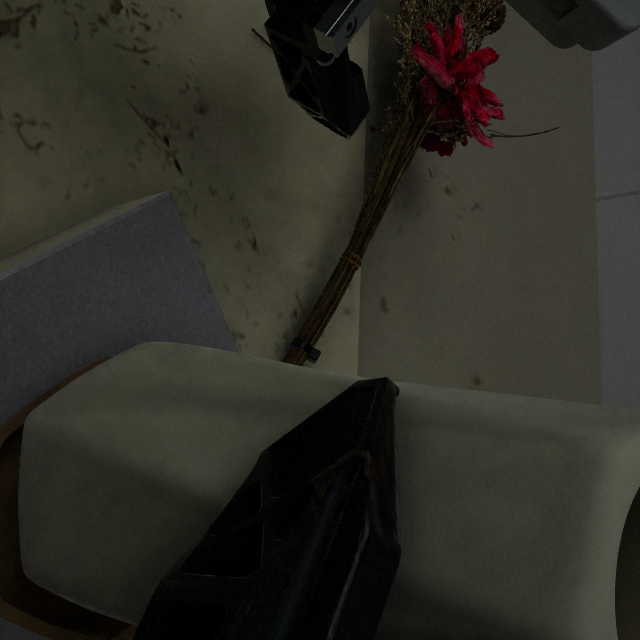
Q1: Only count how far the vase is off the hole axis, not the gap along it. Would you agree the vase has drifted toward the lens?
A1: Yes
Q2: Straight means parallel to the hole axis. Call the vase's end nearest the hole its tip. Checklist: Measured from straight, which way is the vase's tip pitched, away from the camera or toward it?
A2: The tip is pitched 10° away from the camera.
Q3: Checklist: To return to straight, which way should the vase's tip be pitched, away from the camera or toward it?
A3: The tip should be pitched 10° toward the camera.
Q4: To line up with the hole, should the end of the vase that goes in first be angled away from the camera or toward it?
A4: toward
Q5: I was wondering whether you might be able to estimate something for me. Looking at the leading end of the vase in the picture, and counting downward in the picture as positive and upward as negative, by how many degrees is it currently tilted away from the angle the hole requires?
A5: -3°
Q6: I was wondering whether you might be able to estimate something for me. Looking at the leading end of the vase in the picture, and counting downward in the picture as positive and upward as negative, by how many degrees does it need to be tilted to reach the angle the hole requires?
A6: +3°
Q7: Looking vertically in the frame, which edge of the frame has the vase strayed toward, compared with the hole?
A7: The top edge
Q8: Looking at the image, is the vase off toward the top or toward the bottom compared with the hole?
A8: It's off toward the top of the image.
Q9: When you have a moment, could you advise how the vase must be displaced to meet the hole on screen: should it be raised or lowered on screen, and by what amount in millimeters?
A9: Lowered, 6.7 mm
